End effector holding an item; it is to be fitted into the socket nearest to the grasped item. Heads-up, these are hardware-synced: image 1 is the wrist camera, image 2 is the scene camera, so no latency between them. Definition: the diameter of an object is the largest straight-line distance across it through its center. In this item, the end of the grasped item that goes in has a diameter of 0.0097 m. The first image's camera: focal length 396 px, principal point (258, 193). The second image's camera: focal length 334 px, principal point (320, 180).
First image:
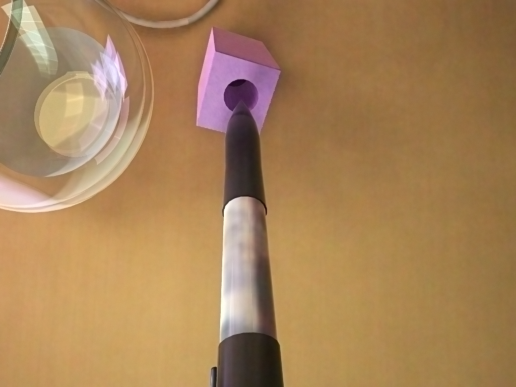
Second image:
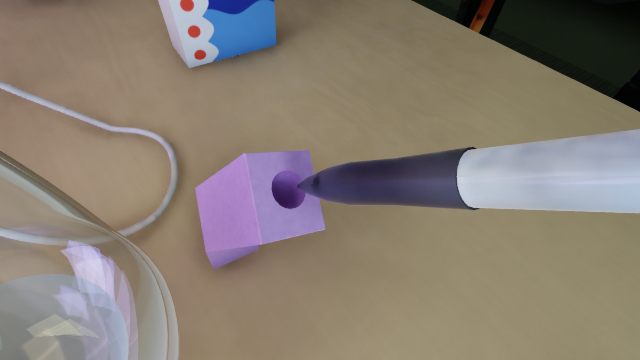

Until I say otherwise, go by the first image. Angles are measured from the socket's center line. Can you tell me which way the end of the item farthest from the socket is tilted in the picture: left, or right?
Left
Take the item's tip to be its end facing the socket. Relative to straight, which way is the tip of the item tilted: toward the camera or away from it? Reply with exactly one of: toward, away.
toward
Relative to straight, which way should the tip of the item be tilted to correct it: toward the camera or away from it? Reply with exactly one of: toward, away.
away
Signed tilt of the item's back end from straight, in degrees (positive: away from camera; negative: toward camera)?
+8°
